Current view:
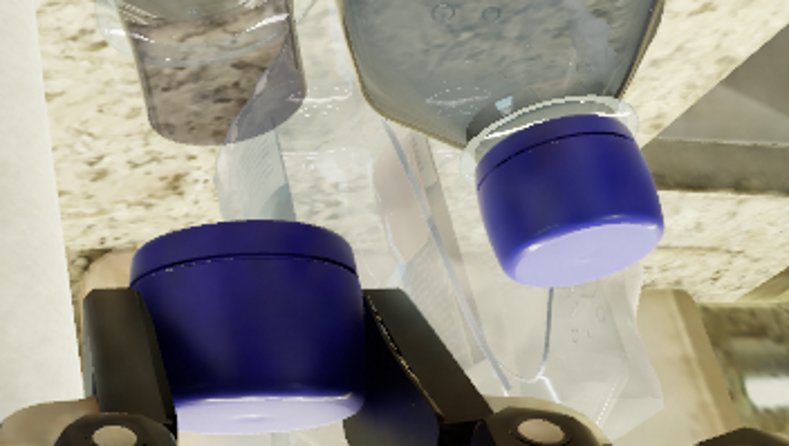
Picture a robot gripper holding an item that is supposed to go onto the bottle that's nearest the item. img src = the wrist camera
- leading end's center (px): (240, 253)
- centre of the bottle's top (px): (226, 104)
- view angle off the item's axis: 73.0°
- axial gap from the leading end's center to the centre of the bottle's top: 25 mm
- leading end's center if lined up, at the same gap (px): (258, 257)
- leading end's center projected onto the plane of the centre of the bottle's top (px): (209, 98)

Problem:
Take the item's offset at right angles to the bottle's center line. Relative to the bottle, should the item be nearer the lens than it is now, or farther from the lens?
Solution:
Farther

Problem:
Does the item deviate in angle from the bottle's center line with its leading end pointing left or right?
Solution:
right

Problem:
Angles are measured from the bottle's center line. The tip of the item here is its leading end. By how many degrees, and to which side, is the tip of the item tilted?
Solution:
7.5° to the right

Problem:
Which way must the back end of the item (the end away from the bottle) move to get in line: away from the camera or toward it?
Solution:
Toward it

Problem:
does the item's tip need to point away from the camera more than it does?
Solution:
yes
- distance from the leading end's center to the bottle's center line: 3 mm
